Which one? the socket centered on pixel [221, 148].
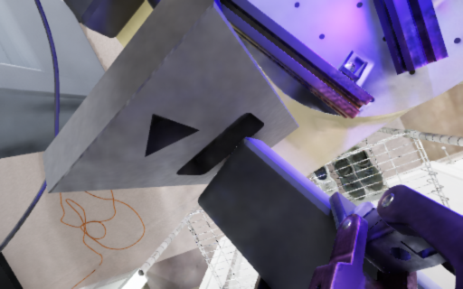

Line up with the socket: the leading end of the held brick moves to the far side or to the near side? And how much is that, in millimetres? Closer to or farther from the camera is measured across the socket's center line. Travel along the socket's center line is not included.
Near side, 19 mm
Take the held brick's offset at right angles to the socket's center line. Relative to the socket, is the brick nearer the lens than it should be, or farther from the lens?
Farther
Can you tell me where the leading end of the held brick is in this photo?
(227, 167)
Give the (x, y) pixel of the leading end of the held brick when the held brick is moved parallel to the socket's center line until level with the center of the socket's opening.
(222, 159)
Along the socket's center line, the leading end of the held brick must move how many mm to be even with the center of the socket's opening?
8 mm
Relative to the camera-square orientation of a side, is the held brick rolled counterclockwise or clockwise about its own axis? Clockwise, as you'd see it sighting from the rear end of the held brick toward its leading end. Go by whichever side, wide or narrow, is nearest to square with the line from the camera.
Counterclockwise
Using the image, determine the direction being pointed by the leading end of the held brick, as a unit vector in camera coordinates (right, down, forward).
[-0.69, -0.62, 0.37]
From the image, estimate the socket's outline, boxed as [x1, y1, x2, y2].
[173, 110, 266, 175]
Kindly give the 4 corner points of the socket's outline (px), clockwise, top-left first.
(173, 174), (247, 110), (266, 124), (203, 175)
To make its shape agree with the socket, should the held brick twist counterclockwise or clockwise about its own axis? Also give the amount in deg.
Clockwise, 3 deg
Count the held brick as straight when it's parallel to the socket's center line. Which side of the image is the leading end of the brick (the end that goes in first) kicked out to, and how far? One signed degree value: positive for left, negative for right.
15°
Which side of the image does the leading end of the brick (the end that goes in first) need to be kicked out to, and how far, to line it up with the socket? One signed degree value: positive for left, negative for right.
-15°
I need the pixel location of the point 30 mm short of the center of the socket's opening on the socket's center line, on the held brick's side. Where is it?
(243, 184)
